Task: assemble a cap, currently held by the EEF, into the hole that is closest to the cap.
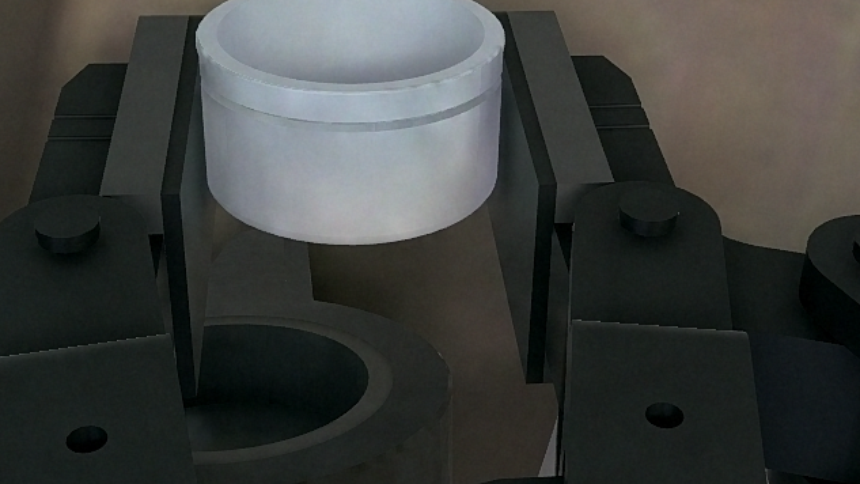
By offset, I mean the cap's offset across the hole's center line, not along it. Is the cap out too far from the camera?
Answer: Yes
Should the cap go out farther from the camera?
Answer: No
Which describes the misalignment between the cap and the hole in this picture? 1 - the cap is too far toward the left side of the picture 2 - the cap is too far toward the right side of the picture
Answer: 2
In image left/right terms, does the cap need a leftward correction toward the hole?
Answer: Yes
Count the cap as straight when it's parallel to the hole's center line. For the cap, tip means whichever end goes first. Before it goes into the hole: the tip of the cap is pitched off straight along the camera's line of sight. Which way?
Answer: Away from the lens
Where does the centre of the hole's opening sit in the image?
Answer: [220, 382]
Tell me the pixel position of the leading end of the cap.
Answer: [353, 178]
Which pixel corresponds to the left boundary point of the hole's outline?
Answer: [68, 390]
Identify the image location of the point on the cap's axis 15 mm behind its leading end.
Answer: [351, 45]
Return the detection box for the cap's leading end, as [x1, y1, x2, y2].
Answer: [206, 116, 496, 250]
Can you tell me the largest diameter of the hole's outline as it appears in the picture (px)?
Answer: 302 px
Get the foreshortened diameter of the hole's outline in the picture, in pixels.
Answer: 125 px
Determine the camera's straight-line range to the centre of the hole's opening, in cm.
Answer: 16.7 cm
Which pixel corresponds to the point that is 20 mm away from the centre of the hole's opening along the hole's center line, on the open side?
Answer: [211, 204]
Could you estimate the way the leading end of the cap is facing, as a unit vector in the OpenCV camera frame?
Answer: [-0.03, 0.89, 0.46]
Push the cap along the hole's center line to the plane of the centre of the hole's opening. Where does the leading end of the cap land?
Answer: [357, 367]
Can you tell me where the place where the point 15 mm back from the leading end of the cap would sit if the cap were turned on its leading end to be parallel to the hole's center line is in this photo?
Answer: [349, 37]
